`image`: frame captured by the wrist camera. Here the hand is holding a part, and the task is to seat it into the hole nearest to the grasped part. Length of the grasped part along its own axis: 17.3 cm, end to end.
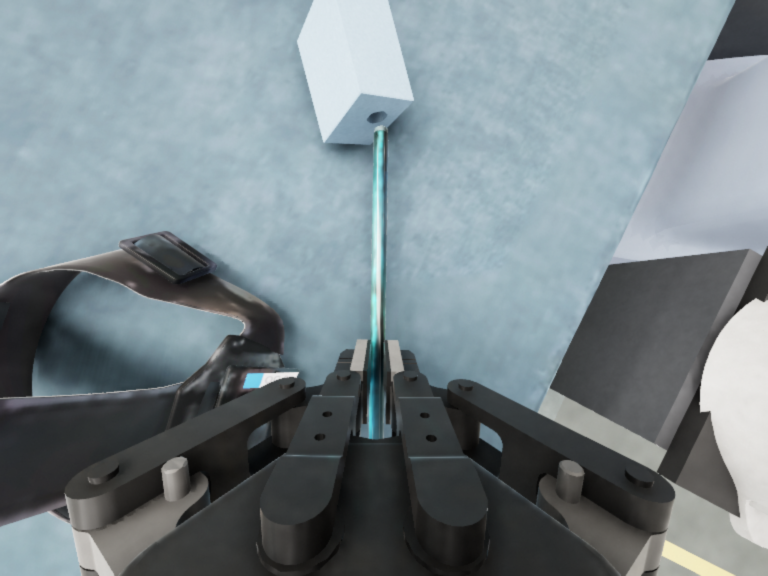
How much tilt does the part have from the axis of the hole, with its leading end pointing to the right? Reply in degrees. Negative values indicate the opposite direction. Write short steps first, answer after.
Leading end at [381, 128]
50 mm back along its center line: [379, 228]
If it were straight, that would be at [406, 225]
The difference has a component of 26.8 px to the left
At about 2.02 px/mm, that's 26.8 / 2.02 = 13.3 mm
Its tail end leans asin(13.3 / 50) = 15° that way, so its leading end points to the right
Answer: 15
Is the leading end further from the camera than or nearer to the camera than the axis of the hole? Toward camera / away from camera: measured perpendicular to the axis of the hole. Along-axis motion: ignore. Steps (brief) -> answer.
Leading end at [381, 128], hole at [377, 117]
Gap along the axis ≈ 8.5 mm
Pushed straight in, it lands at [376, 111]
Its miss has a component of 5.8 px nearer to the camera
Scale that way ≈ 1.04 px/mm
Offset = 5.8 / 1.04 = 5.6 mm
Answer: Nearer
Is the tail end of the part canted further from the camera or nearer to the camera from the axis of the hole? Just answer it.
Nearer
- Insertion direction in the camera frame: [-0.25, -0.97, 0.00]
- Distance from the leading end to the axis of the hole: 5.7 mm
